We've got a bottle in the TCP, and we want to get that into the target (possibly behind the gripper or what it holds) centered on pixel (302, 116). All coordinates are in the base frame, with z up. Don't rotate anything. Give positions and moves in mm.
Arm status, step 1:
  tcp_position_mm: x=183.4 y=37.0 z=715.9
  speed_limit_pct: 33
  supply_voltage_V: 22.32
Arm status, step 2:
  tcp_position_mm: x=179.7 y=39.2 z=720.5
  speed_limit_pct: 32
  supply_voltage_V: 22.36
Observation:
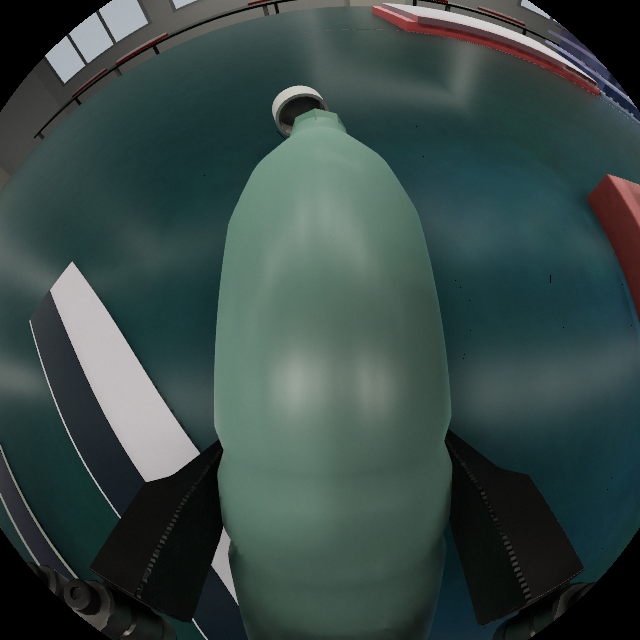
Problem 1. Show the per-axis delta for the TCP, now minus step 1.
x=-3.7 y=2.2 z=4.6

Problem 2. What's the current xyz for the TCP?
x=179.7 y=39.2 z=720.5
